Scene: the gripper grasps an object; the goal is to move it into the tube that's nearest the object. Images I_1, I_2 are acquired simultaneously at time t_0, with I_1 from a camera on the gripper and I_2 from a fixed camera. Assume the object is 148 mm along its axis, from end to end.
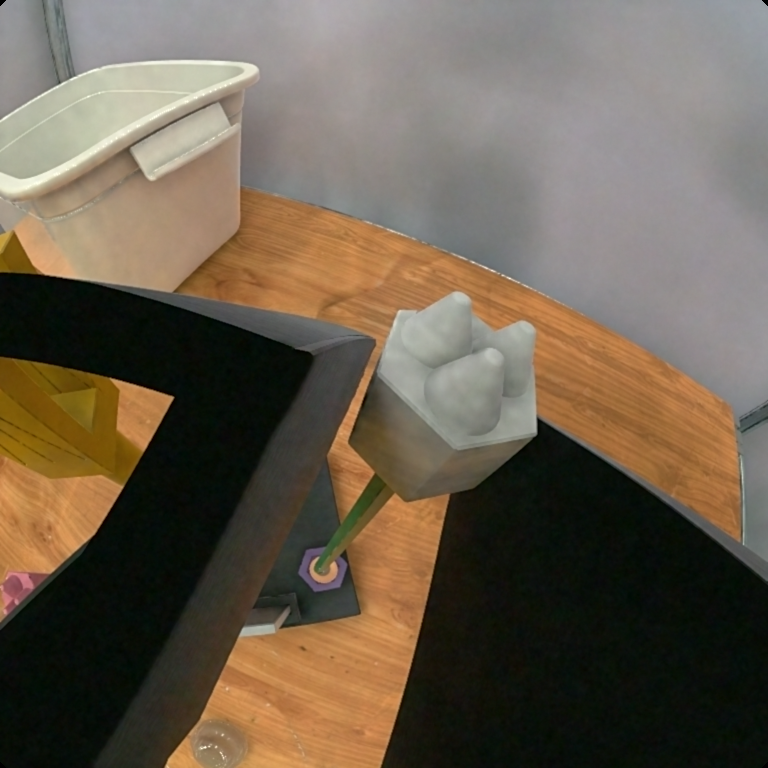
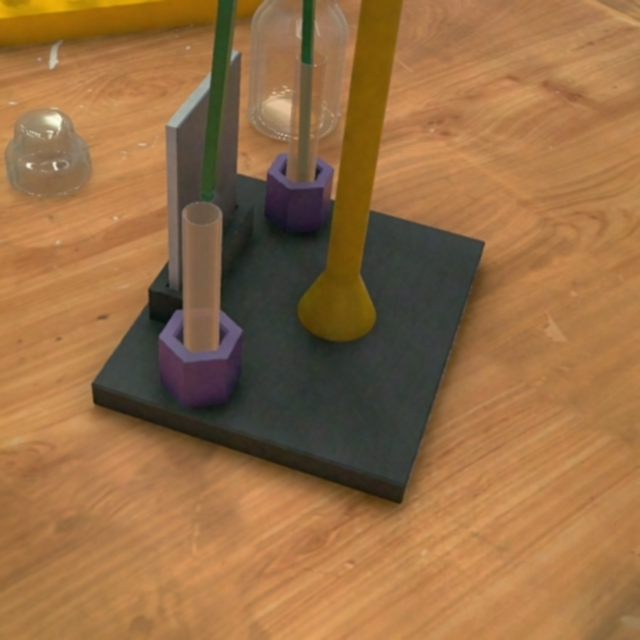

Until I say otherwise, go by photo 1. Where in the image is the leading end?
[318, 569]
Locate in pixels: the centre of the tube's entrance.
[323, 569]
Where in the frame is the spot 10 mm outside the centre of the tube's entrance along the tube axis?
[323, 569]
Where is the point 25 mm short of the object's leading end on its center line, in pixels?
[325, 560]
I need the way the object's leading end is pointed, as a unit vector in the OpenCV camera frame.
[-0.27, 0.59, 0.76]
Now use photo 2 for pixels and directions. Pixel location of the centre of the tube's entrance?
[202, 213]
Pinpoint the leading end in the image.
[206, 200]
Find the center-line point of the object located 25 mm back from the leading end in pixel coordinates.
[212, 143]
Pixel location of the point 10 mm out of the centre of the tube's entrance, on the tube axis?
[202, 187]
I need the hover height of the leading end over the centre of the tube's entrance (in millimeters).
3.7
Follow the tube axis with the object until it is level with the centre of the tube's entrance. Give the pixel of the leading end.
[206, 209]
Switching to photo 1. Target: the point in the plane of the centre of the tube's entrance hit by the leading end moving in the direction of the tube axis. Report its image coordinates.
[318, 569]
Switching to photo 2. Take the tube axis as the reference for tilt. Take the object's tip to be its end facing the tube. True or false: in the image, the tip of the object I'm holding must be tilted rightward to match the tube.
True
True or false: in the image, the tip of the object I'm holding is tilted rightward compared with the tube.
False
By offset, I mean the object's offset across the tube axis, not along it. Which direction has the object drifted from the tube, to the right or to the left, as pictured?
It has drifted to the right.
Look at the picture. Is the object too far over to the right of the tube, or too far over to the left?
right
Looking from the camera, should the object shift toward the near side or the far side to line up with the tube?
Near side
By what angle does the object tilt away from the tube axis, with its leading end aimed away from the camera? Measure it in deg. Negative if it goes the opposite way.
11
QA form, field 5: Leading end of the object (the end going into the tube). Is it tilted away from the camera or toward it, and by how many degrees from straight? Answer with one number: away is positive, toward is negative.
11°
